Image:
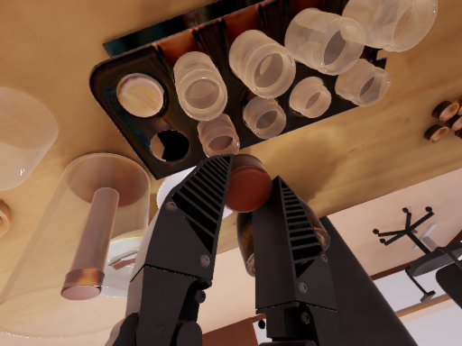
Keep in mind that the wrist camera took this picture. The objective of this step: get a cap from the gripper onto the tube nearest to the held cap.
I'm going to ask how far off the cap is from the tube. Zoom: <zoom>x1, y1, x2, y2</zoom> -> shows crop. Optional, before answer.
<zoom>140, 60, 280, 200</zoom>
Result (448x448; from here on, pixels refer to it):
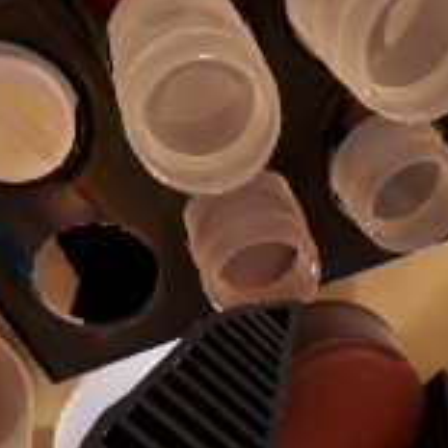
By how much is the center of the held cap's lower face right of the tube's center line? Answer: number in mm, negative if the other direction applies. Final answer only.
4.1
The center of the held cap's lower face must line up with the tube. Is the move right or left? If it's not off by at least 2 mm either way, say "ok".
Left
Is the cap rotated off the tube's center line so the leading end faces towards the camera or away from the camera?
Away
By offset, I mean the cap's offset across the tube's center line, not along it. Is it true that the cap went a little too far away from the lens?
No
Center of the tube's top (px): (265, 284)
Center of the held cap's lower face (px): (322, 376)
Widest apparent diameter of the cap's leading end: 168 px
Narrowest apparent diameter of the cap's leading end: 144 px
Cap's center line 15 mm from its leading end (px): (339, 418)
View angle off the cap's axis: 30°
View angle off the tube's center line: 36°
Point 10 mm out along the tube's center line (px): (275, 310)
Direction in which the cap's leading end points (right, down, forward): [-0.16, -0.45, 0.88]
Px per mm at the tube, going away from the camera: 3.6
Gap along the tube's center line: 35.7 mm
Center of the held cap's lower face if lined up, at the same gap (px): (304, 391)
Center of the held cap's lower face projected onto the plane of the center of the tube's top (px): (280, 271)
